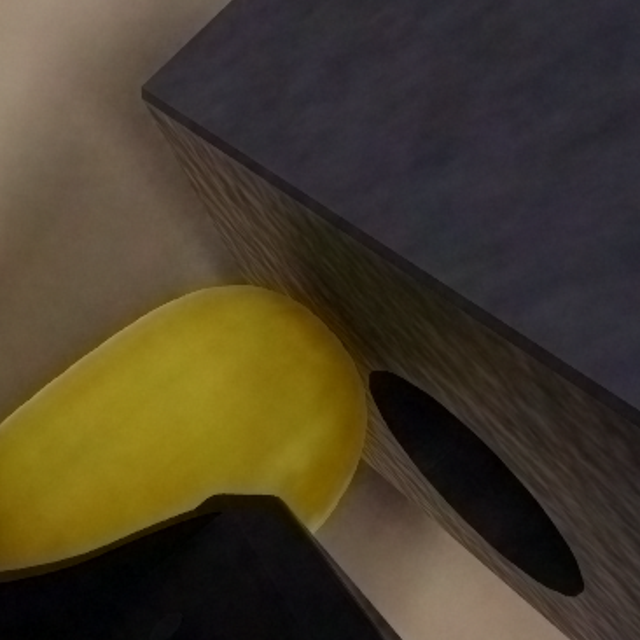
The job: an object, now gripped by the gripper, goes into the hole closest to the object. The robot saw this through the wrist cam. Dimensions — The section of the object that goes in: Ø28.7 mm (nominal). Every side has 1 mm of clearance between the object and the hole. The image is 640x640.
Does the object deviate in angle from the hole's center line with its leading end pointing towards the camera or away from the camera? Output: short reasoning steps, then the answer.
If it were straight, the object would be seen about 78° from end-on
It's seen about 75° from end-on
Its tail end leans 78 - 75 = 3° towards the camera, so its leading end points away from the camera
Final answer: away
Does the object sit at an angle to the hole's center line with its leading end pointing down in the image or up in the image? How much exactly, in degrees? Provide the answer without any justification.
1 degree up
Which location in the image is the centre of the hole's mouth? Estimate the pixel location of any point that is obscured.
x=470, y=483
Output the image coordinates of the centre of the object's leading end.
x=325, y=335
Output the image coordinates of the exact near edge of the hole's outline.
x=510, y=470
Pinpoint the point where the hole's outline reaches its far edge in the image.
x=439, y=493
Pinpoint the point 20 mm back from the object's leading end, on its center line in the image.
x=179, y=466
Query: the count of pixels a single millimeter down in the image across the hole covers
9.8
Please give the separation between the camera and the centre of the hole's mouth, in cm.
12.5 cm
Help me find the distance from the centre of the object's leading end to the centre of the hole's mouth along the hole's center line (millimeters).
1.1
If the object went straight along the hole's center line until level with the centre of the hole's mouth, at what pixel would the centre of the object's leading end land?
x=334, y=328
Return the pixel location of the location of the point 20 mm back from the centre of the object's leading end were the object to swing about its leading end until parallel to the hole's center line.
x=177, y=464
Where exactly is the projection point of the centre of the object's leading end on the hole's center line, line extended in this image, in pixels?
x=461, y=490
